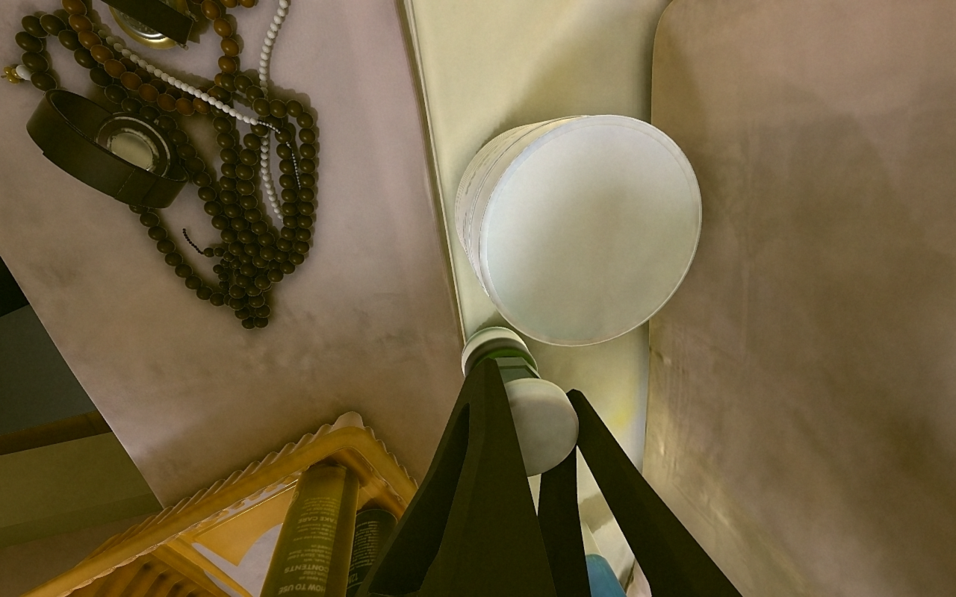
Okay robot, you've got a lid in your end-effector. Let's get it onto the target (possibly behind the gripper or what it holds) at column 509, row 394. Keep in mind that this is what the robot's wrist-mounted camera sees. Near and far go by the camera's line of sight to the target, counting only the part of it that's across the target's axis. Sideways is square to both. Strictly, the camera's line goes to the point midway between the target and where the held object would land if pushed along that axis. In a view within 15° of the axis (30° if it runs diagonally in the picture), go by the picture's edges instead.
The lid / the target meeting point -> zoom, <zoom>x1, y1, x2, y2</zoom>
<zoom>410, 300, 620, 510</zoom>
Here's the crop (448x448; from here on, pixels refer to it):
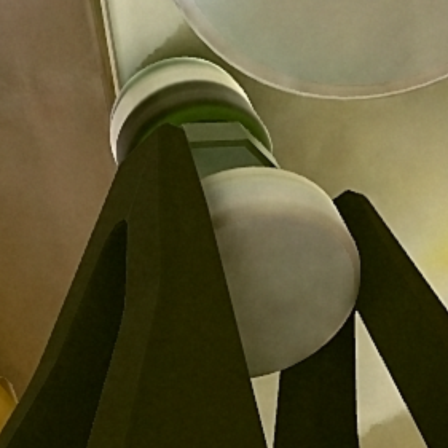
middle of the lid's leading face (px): (237, 255)
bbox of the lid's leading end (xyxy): [130, 165, 341, 337]
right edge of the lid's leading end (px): (339, 214)
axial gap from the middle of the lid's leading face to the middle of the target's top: 23.5 mm
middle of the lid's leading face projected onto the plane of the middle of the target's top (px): (200, 168)

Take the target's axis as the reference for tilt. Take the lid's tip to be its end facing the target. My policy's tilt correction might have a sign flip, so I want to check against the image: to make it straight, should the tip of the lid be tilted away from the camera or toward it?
The tip should be tilted away from the camera.

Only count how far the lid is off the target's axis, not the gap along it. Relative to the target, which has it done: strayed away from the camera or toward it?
toward
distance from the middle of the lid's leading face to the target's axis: 7.8 mm
